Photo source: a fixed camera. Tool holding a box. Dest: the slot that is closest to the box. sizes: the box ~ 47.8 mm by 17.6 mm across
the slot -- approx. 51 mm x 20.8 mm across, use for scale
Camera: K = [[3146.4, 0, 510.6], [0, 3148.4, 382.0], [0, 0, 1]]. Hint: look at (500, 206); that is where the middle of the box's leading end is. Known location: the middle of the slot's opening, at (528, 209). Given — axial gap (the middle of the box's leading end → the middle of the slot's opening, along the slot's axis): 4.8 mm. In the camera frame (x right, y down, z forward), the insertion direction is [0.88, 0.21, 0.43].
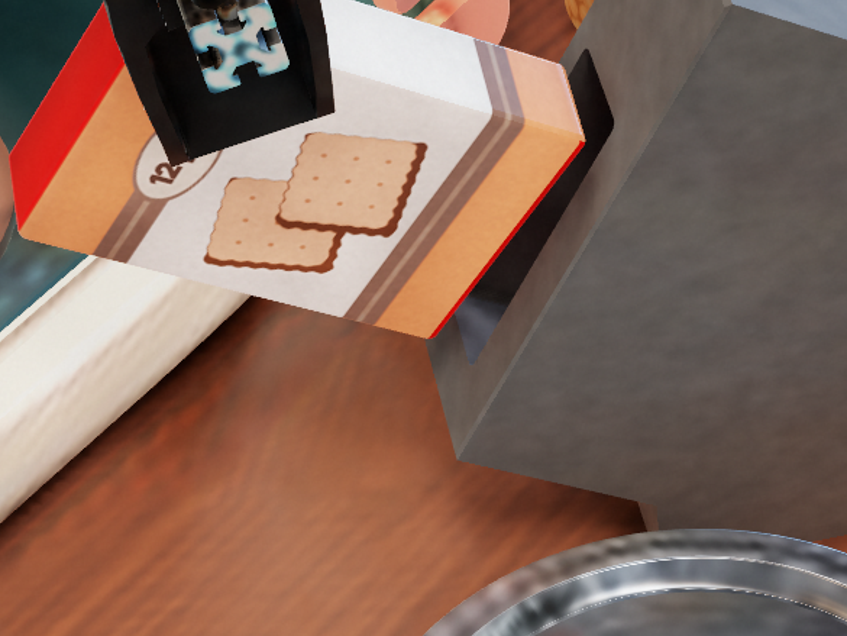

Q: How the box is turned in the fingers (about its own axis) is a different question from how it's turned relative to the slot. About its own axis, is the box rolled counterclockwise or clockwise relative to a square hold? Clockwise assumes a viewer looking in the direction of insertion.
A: clockwise
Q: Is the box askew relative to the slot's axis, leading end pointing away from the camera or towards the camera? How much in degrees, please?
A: 4.8° away
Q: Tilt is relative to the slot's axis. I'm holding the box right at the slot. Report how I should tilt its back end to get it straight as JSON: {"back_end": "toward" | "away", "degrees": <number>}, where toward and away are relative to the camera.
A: {"back_end": "away", "degrees": 4.8}
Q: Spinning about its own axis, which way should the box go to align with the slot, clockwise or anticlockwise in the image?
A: It should go anticlockwise.
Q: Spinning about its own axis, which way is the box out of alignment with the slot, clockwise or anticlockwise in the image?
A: It's out clockwise.
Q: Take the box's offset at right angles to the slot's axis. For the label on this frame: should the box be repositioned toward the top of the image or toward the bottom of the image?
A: Top
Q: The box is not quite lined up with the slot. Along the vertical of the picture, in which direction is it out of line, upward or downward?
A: Downward
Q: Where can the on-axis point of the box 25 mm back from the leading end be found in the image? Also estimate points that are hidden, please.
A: (362, 167)
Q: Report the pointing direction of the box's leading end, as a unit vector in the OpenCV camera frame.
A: [0.84, 0.21, 0.50]
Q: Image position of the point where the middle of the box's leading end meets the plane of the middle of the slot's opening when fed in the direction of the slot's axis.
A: (527, 213)
